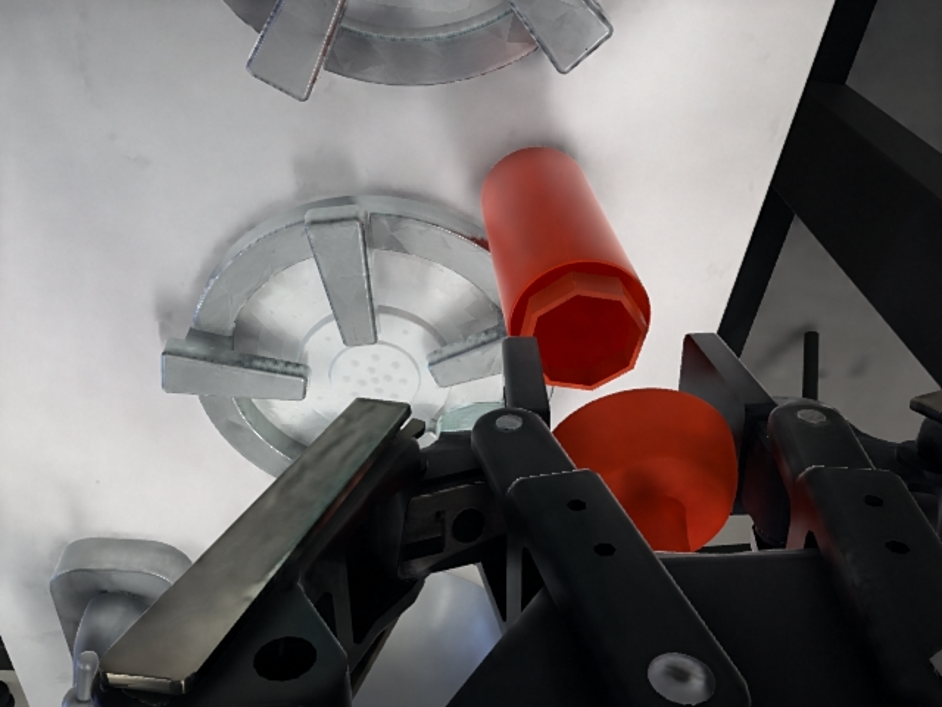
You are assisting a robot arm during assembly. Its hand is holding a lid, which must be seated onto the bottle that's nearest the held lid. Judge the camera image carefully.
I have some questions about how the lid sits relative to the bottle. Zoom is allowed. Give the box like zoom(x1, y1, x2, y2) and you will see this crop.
zoom(360, 150, 890, 680)
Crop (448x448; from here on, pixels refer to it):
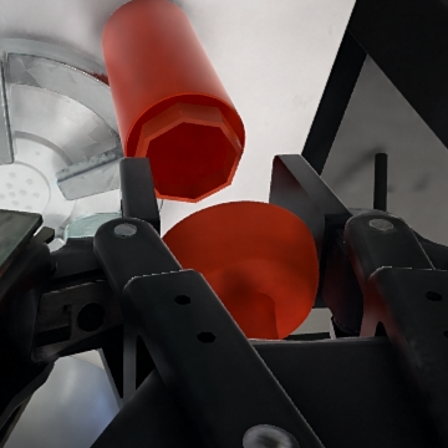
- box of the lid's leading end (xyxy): [148, 199, 314, 317]
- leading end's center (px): (231, 263)
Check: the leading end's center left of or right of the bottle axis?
right
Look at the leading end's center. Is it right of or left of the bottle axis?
right
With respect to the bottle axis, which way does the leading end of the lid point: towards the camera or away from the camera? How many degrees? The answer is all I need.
towards, 1 degree
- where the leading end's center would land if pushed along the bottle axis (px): (197, 145)
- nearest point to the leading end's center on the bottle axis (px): (219, 281)
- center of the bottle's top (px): (189, 162)
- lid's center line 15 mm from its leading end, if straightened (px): (246, 316)
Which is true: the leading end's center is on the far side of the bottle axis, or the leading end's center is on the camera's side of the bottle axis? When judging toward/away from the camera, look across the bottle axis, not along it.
camera's side
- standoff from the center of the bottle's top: 45 mm
